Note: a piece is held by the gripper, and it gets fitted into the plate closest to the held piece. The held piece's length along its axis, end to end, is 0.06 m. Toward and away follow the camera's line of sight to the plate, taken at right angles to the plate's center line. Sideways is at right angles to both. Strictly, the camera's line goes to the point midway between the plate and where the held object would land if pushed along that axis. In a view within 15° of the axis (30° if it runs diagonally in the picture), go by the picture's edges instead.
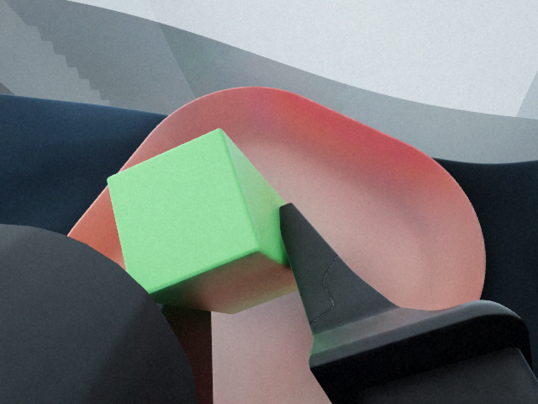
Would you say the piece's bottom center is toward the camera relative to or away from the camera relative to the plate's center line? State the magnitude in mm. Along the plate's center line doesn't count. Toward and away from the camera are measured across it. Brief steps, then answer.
Bottom at (259, 257), plate at (258, 263)
Gap along the axis ≈ 7.5 mm
Pushed straight in, it lands at (261, 264)
Its miss has a component of 1.9 px toward the camera
Scale that way ≈ 2.83 px/mm
Offset = 1.9 / 2.83 = 0.7 mm
Answer: 0.7 mm toward
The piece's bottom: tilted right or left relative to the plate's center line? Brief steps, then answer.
Bottom at (259, 257)
50 mm back along its center line: (196, 221)
If it were straight, that would be at (233, 189)
The difference has a component of 45.8 px left
At about 4.42 px/mm, that's 45.8 / 4.42 = 10.4 mm
Its top leans asin(10.4 / 50) = 12° that way, so its bottom points right
Answer: Right
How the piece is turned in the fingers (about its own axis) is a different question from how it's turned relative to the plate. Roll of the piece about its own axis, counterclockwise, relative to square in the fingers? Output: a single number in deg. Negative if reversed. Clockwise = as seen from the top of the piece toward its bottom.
2
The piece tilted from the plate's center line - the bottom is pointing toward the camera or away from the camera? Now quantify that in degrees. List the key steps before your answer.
Bottom at (259, 257)
50 mm back along its center line: (196, 221)
If it were straight, that would be at (233, 189)
The difference has a component of 13.7 px toward the camera
At about 3.92 px/mm, that's 13.7 / 3.92 = 3.5 mm
Its top leans asin(3.5 / 50) = 4° that way, so its bottom points away from the camera
Answer: 4° away
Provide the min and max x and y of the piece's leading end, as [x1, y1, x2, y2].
[208, 201, 315, 315]
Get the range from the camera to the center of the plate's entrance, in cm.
16.2 cm
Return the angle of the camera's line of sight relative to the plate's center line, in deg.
19
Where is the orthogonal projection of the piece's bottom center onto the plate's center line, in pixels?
(255, 256)
